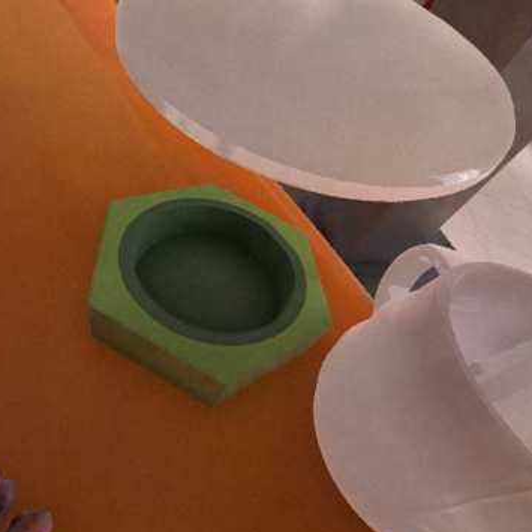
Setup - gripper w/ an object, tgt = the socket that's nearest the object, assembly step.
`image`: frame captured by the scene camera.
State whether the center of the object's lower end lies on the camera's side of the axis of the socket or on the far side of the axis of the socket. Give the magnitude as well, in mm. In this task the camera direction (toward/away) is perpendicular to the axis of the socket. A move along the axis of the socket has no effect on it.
24.9 mm to the camera's side
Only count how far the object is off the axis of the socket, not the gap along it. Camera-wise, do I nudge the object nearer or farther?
farther
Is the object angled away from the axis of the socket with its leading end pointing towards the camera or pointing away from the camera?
away
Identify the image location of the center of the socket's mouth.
(218, 260)
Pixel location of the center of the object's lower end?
(316, 63)
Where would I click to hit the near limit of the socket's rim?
(192, 325)
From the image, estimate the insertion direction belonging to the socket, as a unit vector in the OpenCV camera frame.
[-0.25, 0.57, 0.78]
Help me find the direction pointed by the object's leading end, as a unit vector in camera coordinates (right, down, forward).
[-0.16, 0.47, 0.87]
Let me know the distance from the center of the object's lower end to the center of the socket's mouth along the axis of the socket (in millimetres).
85.9
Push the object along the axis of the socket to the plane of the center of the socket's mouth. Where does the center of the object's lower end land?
(216, 305)
